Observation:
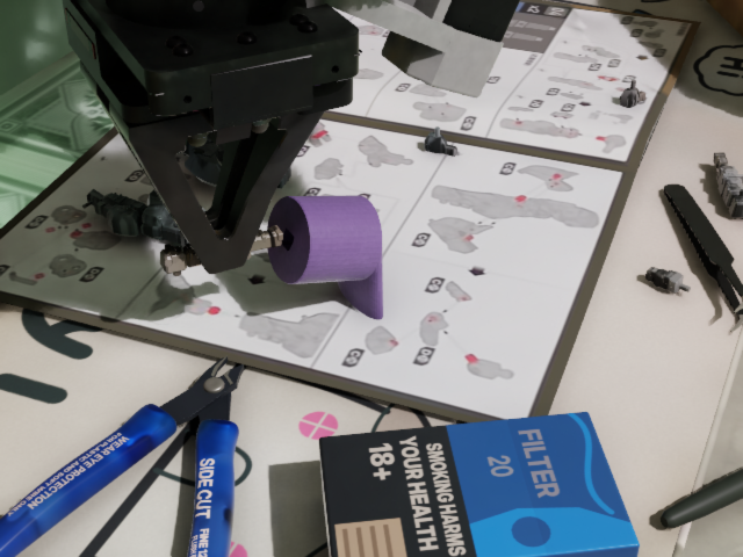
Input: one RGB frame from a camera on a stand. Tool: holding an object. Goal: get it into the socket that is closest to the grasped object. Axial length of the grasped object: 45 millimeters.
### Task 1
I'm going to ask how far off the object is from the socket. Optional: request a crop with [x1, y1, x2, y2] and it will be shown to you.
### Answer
[200, 160, 320, 280]
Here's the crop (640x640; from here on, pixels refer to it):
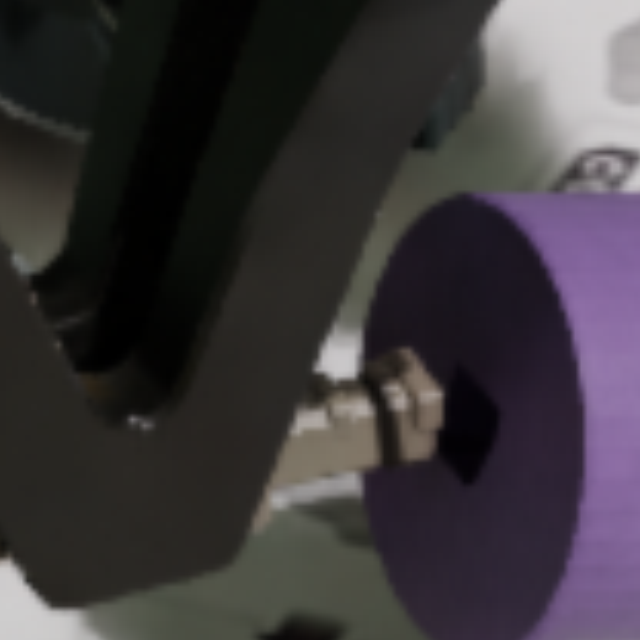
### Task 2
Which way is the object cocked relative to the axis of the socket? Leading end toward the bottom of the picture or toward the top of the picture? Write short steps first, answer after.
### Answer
Leading end at (426, 407)
10 mm back along its center line: (292, 436)
If it were straight, that would be at (299, 411)
The difference has a component of 24.9 px toward the bottom of the picture
At about 14.7 px/mm, that's 24.9 / 14.7 = 1.7 mm
Its rear end leans asin(1.7 / 10) = 10° that way, so its leading end points toward the top of the picture
Answer: up
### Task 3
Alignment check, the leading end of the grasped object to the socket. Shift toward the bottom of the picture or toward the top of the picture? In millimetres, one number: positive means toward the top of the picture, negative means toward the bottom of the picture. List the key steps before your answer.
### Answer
Leading end at (426, 407), socket at (466, 429)
Gap along the axis ≈ 2.1 mm
Pushed straight in, it lands at (452, 406)
Its miss has a component of 23.5 px toward the top of the picture
Scale that way ≈ 14.51 px/mm
Offset = 23.5 / 14.51 = 1.6 mm
Answer: -1.6
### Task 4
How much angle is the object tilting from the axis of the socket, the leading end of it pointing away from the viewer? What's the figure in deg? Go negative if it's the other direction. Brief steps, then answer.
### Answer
If it were straight, the object would be seen about 60° from end-on
It's seen about 71° from end-on
Its rear end leans 71 - 60 = 11° away from the viewer, so its leading end points toward the viewer
Answer: -11
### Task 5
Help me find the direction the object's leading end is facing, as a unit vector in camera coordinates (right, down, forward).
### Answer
[0.89, -0.22, 0.40]
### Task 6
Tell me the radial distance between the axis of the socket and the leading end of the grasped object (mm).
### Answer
2.5 mm
